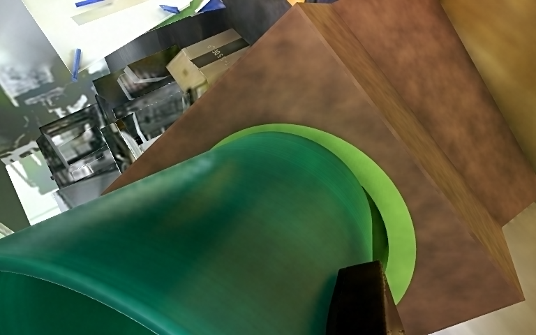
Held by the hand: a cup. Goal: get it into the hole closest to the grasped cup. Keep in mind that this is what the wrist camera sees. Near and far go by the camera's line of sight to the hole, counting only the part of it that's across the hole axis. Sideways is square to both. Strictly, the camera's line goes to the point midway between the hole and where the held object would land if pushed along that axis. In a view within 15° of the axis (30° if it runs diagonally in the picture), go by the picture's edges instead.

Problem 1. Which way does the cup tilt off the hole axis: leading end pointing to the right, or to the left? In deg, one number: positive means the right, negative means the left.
-0.8
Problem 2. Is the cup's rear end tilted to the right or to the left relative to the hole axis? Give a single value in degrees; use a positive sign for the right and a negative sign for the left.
+0.8
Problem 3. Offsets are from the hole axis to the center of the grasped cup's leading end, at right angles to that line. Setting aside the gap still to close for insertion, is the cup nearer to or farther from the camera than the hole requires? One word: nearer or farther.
nearer
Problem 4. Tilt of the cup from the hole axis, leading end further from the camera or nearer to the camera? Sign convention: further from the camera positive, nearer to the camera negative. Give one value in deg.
-0.8
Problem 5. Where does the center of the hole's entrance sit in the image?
x=289, y=239
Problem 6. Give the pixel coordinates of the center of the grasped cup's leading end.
x=282, y=214
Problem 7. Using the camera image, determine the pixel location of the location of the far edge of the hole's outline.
x=249, y=298
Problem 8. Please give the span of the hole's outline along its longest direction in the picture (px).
195 px
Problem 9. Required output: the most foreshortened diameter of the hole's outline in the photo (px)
158 px
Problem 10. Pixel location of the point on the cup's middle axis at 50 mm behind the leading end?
x=208, y=324
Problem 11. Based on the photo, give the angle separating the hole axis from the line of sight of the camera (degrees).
35.7 degrees
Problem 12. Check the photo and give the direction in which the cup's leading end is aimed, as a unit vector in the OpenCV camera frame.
[0.34, -0.36, 0.87]
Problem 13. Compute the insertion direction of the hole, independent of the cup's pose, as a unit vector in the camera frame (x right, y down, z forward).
[0.35, -0.35, 0.87]
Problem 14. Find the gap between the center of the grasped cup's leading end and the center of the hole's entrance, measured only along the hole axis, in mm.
7.0 mm
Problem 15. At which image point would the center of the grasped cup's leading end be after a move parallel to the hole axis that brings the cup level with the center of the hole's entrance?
x=289, y=204
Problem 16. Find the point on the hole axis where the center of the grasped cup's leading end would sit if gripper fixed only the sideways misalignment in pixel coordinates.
x=282, y=250
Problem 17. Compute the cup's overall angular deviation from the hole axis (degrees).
1.1 degrees
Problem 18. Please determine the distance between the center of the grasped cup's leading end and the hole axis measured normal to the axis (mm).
13.5 mm
